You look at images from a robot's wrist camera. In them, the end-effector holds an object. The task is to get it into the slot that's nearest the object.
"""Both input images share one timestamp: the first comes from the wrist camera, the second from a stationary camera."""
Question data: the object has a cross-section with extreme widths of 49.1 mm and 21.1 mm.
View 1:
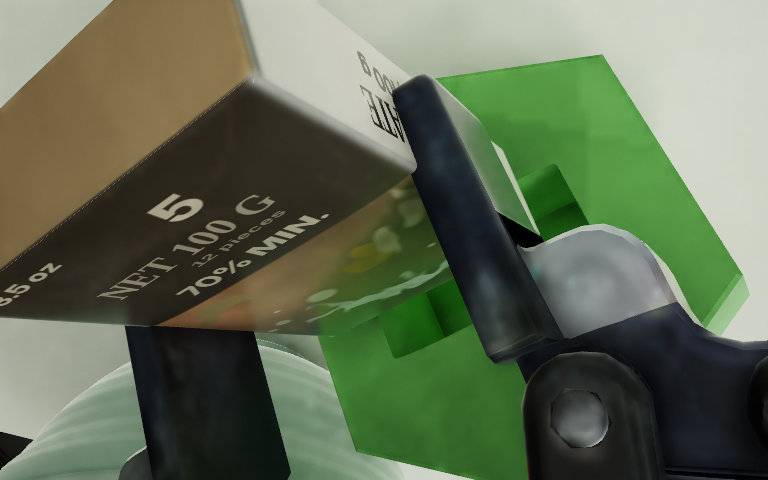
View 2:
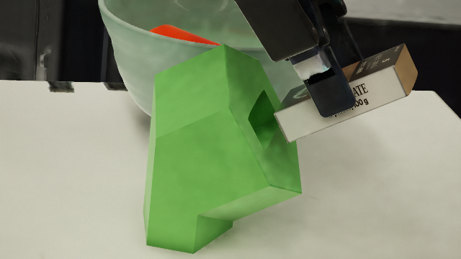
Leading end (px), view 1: [413, 245]
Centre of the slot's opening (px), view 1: [470, 264]
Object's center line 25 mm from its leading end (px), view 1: [341, 222]
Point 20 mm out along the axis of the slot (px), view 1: [426, 252]
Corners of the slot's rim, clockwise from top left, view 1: [361, 273], [552, 157], [606, 254], [395, 363]
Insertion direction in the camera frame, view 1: [0.52, 0.15, 0.84]
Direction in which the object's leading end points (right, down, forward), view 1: [0.52, 0.16, 0.84]
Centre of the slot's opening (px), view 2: [264, 119]
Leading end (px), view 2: [289, 116]
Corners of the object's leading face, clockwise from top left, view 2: [290, 89], [304, 119], [288, 145], [272, 113]
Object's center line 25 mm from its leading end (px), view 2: [328, 101]
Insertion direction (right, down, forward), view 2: [-0.87, 0.37, 0.33]
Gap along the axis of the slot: 1.23 cm
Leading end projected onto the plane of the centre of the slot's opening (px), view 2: [270, 124]
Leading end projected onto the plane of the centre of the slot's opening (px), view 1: [440, 253]
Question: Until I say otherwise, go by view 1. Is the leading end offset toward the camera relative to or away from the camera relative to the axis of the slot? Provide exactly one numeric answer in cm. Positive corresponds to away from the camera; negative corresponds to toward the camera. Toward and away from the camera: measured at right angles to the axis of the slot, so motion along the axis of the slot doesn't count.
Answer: 0.76
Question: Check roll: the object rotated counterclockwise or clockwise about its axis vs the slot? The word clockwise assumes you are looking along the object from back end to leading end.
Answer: Clockwise
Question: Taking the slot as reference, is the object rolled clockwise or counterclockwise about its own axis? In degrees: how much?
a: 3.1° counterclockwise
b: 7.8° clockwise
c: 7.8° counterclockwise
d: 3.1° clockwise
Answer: d
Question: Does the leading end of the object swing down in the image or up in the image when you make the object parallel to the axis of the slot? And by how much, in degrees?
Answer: 0.9° up
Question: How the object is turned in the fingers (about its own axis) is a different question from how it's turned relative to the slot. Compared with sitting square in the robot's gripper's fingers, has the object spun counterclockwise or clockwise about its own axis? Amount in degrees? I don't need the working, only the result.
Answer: 1.7° clockwise
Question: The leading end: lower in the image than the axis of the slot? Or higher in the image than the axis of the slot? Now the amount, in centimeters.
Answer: 0.05 cm higher
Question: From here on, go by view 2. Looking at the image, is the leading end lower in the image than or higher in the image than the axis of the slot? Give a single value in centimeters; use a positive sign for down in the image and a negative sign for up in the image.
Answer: 0.41
